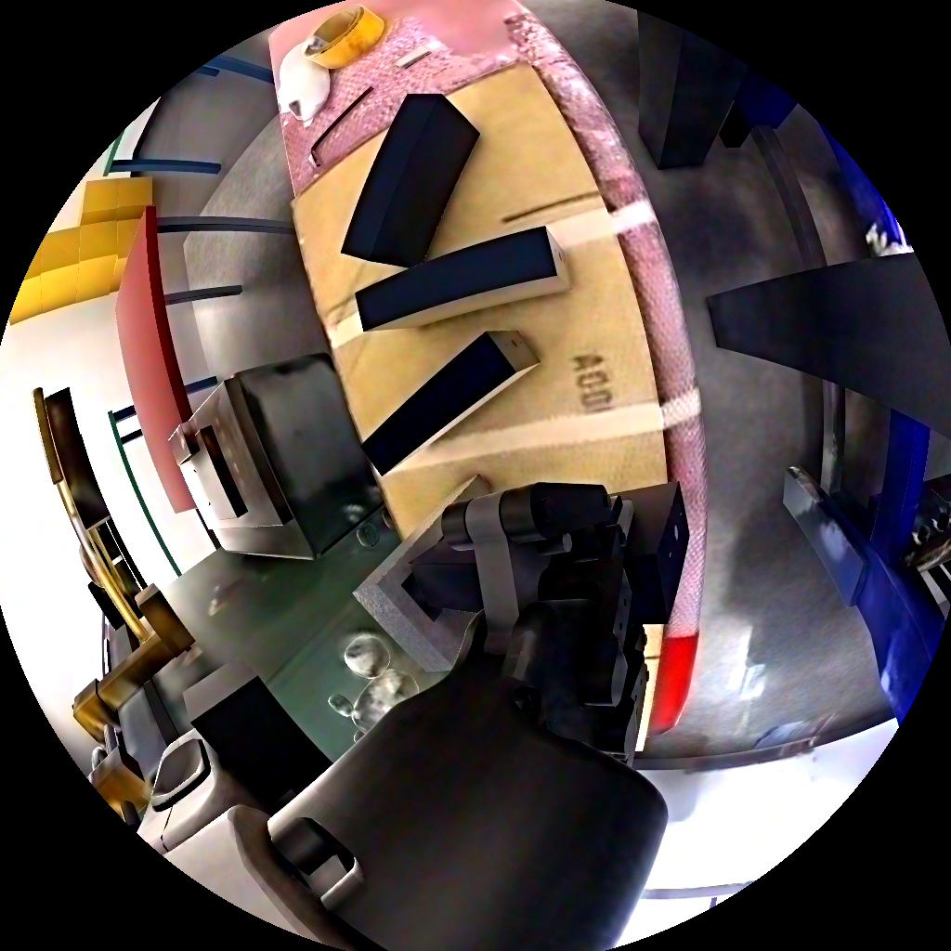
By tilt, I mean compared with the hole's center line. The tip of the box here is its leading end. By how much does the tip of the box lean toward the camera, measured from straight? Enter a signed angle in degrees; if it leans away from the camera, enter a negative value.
-8°
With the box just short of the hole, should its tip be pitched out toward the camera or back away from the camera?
Out toward the camera
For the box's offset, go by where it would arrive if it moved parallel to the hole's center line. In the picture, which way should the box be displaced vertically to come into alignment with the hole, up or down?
Down
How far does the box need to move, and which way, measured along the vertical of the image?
5.4 mm toward the bottom
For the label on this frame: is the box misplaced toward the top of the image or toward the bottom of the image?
Top
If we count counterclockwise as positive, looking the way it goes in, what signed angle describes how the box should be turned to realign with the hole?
9°
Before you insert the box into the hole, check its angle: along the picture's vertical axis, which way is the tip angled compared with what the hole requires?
Up
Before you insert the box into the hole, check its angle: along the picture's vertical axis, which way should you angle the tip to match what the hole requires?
Down
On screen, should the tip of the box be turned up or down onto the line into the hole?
down
